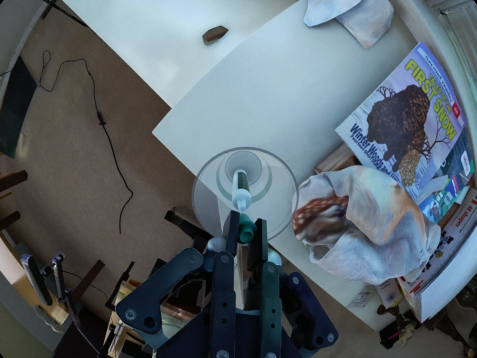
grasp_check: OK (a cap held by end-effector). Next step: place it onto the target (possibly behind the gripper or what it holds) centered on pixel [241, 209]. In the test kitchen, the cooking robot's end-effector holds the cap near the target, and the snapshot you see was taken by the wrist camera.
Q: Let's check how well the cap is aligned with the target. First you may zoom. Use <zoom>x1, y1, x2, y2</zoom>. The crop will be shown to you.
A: <zoom>180, 190, 280, 290</zoom>
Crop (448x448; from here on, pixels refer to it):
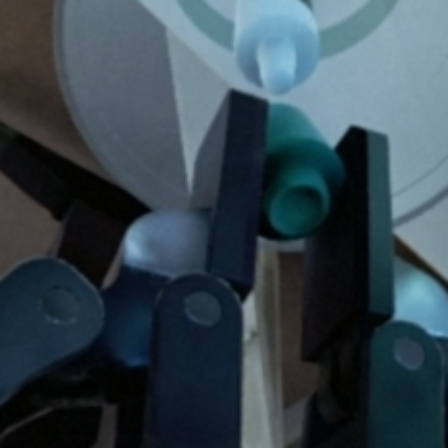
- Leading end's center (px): (269, 146)
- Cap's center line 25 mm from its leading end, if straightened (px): (269, 221)
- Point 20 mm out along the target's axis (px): (278, 135)
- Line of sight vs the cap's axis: 24 degrees

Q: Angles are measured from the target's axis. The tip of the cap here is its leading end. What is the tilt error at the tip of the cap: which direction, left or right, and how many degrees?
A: Left, 10°

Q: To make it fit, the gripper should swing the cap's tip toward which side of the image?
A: Right

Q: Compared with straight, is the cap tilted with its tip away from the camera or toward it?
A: It's tilted with its tip away from the camera.

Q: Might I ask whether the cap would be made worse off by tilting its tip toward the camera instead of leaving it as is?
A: No
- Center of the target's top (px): (277, 85)
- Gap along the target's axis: 7.9 mm
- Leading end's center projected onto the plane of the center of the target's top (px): (269, 126)

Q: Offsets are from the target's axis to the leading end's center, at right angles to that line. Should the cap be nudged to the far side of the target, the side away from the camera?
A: No

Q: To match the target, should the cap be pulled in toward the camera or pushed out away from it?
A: Pulled in
